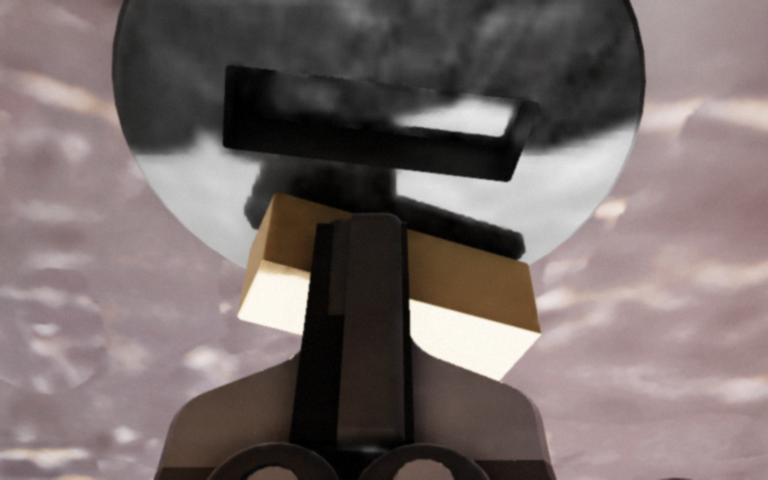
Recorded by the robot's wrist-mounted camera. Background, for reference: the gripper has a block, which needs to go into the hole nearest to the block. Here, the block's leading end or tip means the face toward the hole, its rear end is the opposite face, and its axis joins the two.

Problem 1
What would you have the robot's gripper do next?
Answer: Roll the block 14 degrees anticlockwise, as seen from its rear end. Move the block 3.0 mm to the left and 22.0 mm nearer to the camera. Then guide it straight in.
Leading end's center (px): (390, 255)
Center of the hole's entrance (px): (376, 125)
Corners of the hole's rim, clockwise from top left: (221, 61), (540, 102), (516, 183), (222, 147)
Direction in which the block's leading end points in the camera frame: [0.01, -0.67, 0.74]
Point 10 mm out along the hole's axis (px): (373, 169)
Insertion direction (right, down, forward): [0.03, -0.67, 0.74]
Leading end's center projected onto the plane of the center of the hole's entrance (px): (391, 242)
